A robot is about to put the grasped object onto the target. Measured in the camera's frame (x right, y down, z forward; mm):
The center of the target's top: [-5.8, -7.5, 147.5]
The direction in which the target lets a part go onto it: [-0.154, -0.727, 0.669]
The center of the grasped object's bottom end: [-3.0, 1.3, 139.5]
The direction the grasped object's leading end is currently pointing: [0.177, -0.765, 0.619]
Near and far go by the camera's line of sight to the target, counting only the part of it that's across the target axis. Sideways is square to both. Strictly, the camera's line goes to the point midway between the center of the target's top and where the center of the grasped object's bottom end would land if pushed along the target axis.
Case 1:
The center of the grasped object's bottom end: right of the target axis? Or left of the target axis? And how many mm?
right, 0.9 mm
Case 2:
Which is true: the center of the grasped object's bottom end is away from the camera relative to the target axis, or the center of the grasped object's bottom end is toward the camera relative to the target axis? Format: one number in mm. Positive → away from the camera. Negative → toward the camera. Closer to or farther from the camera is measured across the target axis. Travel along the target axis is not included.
0.1
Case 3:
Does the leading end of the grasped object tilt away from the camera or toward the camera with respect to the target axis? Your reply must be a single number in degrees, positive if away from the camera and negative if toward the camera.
-2
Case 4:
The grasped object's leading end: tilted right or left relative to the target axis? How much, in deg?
right, 19 deg
